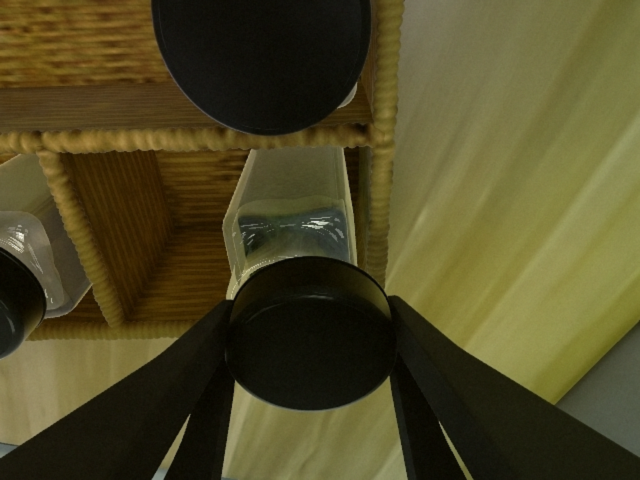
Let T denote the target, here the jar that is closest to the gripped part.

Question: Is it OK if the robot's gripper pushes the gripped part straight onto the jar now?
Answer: Not yet. Move the gripped part 6.1 mm left and 2.5 mm away from the camera. Then guide it straight on.
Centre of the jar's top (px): (290, 307)
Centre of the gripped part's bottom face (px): (311, 321)
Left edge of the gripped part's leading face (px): (230, 318)
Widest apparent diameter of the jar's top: 130 px
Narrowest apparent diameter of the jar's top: 97 px
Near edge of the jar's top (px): (292, 254)
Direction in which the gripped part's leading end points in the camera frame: [-0.02, -0.52, 0.85]
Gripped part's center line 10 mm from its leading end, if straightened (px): (310, 349)
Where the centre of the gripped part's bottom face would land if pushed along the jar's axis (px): (311, 302)
